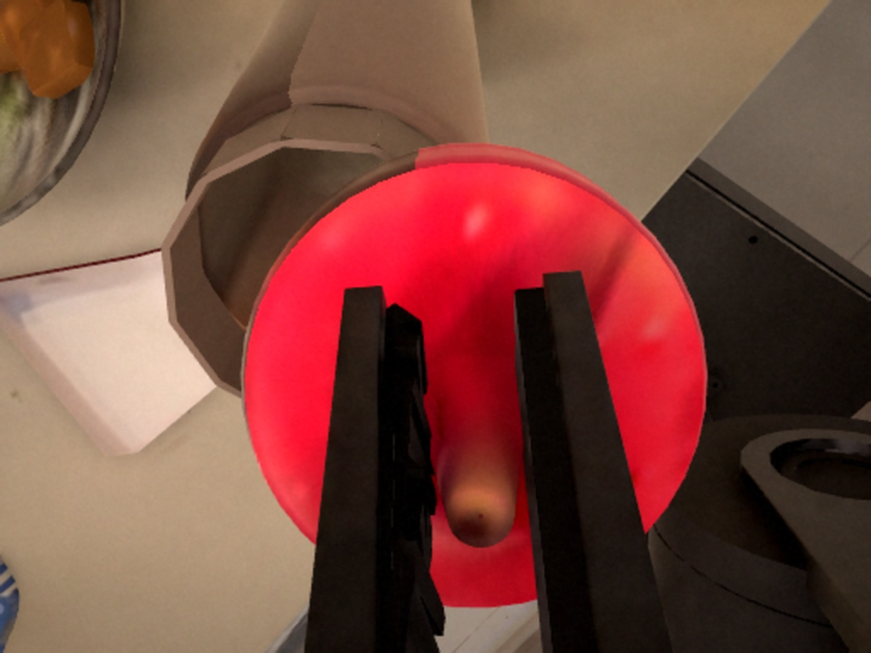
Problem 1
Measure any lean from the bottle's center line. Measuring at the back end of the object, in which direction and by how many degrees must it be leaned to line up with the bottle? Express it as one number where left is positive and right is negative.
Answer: -3.6°
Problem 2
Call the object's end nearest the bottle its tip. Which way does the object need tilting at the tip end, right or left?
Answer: Left
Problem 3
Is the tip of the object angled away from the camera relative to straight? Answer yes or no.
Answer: yes
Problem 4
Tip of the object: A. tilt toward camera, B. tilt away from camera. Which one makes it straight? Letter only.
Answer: A
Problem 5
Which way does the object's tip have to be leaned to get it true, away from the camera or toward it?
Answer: Toward
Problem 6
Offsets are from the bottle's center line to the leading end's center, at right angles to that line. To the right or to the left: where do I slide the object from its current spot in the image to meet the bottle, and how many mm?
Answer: To the left, 22.9 mm
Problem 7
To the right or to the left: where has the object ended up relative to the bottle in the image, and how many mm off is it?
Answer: To the right, 22.9 mm
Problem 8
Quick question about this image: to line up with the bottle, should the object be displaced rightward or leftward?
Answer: It should be displaced leftward.
